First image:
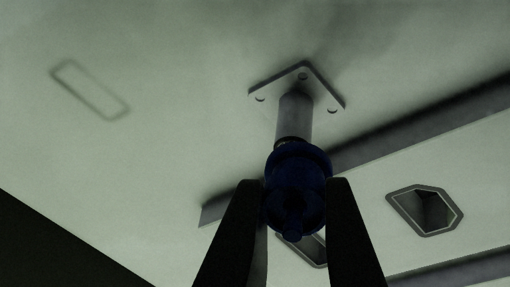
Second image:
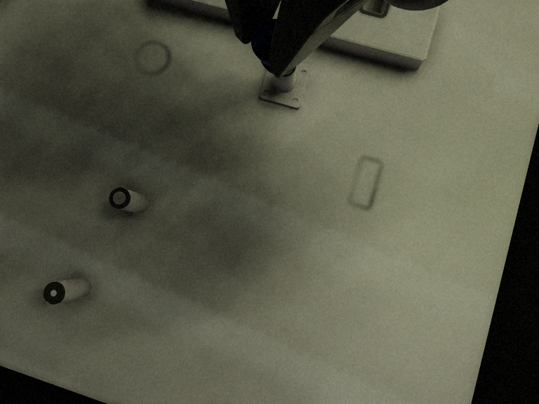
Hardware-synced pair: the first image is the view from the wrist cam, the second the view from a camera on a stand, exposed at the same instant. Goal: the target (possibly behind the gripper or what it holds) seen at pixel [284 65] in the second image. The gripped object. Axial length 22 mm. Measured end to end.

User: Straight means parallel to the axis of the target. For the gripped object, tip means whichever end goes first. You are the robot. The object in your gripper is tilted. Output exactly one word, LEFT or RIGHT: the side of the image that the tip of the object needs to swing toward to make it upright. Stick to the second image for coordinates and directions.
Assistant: LEFT
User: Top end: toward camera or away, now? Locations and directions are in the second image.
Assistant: toward
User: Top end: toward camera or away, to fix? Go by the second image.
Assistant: away
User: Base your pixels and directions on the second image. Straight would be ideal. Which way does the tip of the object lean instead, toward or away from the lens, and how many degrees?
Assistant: Away from the lens, 10°
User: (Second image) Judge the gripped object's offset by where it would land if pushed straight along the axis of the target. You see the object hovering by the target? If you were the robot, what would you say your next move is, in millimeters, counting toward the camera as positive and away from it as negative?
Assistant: +1.4 mm
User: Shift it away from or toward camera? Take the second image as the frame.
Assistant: Toward
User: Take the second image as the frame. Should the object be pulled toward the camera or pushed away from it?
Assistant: pulled
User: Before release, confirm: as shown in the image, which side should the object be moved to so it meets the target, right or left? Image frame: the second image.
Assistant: Right
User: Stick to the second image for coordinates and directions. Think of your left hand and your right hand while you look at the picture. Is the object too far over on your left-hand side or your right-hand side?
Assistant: It's too far over on the left-hand side.
